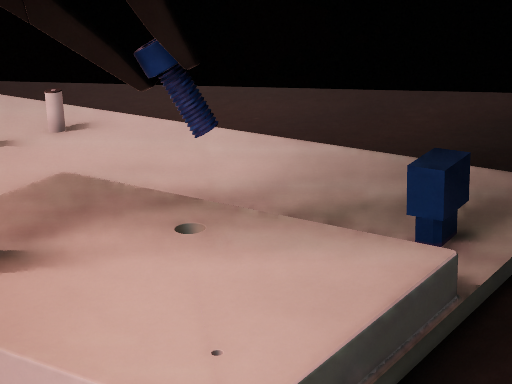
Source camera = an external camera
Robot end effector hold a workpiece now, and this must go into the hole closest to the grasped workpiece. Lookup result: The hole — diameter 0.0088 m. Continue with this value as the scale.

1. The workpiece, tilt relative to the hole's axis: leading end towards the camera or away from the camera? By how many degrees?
towards, 5°
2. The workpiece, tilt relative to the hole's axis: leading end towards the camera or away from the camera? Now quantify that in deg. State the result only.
towards, 5°
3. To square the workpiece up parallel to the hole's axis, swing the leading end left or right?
left
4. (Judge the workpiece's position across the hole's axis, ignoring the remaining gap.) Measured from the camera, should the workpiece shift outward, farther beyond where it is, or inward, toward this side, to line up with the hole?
Outward
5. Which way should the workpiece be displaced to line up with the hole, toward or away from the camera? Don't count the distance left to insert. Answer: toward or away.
away
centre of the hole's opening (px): (190, 228)
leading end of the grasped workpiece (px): (206, 130)
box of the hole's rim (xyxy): [174, 222, 205, 233]
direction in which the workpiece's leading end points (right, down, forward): [0.50, 0.83, 0.24]
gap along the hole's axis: 0.032 m
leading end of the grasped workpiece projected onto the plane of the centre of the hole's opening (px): (212, 237)
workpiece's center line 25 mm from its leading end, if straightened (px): (201, 40)
